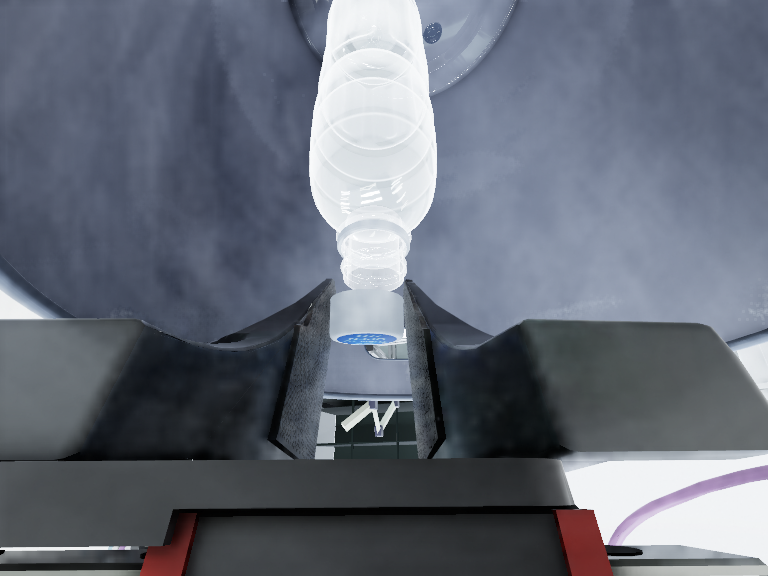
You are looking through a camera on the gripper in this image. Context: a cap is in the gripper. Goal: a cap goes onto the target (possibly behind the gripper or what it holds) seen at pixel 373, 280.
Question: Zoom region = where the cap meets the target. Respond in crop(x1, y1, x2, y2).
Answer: crop(290, 240, 430, 380)
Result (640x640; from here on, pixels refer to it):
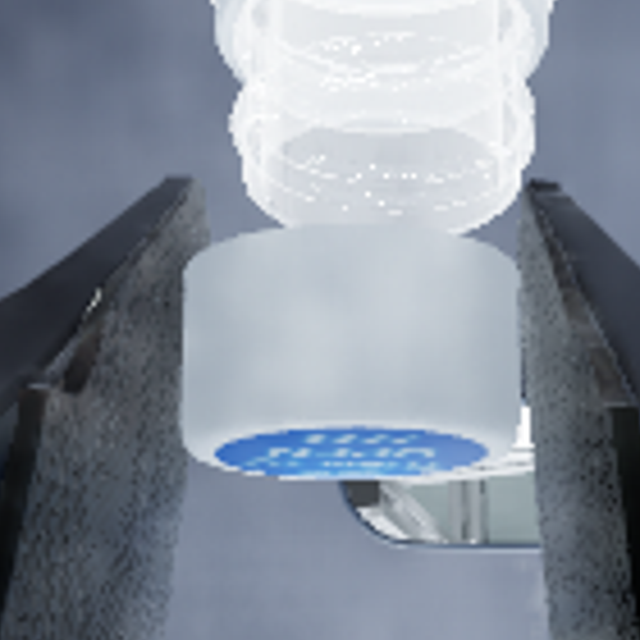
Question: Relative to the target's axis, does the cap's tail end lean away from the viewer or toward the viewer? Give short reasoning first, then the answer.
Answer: Leading end at (352, 278)
10 mm back along its center line: (352, 384)
If it were straight, that would be at (351, 379)
The difference has a component of 6.1 px away from the viewer
At about 4.18 px/mm, that's 6.1 / 4.18 = 1.5 mm
Its tail end leans asin(1.5 / 10) = 9° that way, so its leading end points toward the viewer
Answer: away
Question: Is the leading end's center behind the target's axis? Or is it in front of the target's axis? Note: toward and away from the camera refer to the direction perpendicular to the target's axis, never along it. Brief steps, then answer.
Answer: Leading end at (352, 278), target at (383, 184)
Gap along the axis ≈ 4.9 mm
Pushed straight on, it lands at (352, 232)
Its miss has a component of 47.8 px away from the viewer
Scale that way ≈ 5.23 px/mm
Offset = 47.8 / 5.23 = 9.1 mm
Answer: behind
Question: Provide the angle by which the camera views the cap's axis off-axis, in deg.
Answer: 72°
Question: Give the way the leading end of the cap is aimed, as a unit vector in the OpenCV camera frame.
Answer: [-0.02, -0.94, 0.34]
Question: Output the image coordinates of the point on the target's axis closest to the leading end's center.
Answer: (383, 232)
